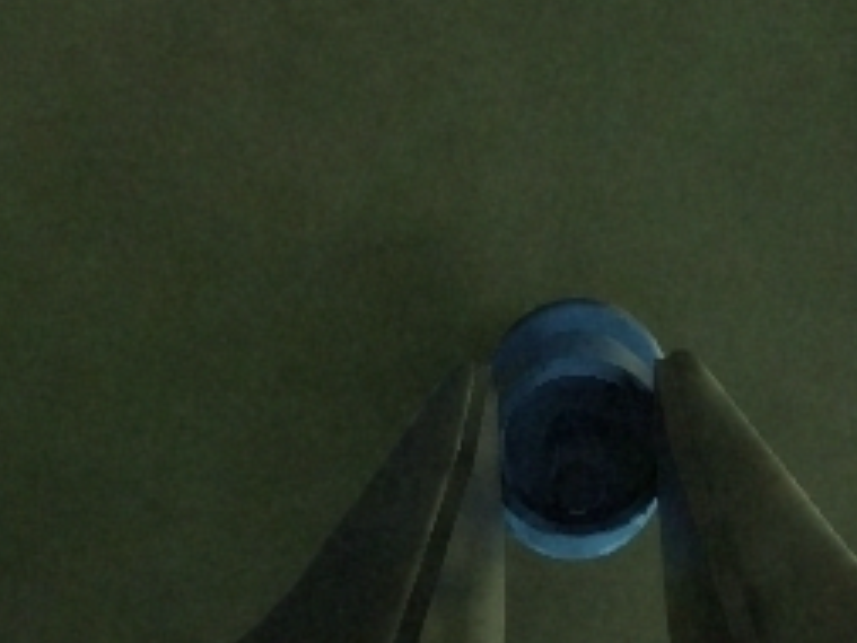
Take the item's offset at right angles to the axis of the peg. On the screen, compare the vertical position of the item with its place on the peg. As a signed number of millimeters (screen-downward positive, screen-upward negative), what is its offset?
-9 mm
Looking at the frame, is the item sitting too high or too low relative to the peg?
Too high
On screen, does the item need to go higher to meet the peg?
No
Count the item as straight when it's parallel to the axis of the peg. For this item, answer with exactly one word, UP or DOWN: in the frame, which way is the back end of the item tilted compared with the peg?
DOWN
